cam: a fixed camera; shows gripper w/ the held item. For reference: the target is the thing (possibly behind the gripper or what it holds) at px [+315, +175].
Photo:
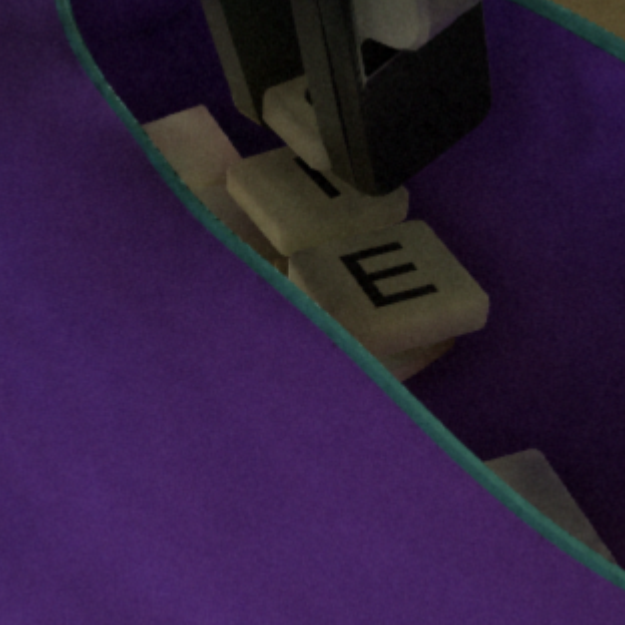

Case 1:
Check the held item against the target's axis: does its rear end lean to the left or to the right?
right
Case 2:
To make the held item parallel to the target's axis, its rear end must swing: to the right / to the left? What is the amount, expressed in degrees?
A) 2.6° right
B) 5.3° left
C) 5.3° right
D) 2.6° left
D
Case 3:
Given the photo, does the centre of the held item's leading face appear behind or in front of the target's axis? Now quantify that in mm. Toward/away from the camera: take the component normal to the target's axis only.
behind, 4.2 mm
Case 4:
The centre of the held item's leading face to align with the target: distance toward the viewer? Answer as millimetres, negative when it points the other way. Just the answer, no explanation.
4.2
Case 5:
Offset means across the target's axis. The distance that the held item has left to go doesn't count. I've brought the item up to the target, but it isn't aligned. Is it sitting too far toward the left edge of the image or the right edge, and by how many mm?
The right edge, 3.5 mm
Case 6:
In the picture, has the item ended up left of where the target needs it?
No
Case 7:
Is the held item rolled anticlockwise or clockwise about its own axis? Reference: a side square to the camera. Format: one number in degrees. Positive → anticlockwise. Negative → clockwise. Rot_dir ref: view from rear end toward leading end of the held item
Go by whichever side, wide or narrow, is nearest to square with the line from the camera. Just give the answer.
31.9
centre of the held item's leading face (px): (344, 124)
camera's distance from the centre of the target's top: 18.1 cm
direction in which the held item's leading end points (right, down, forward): [0.08, 0.73, 0.68]
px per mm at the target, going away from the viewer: 4.2
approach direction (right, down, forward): [0.13, 0.70, 0.70]
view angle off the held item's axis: 60.3°
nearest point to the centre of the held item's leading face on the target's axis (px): (316, 142)
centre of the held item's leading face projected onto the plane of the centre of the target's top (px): (342, 158)
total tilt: 3.5°
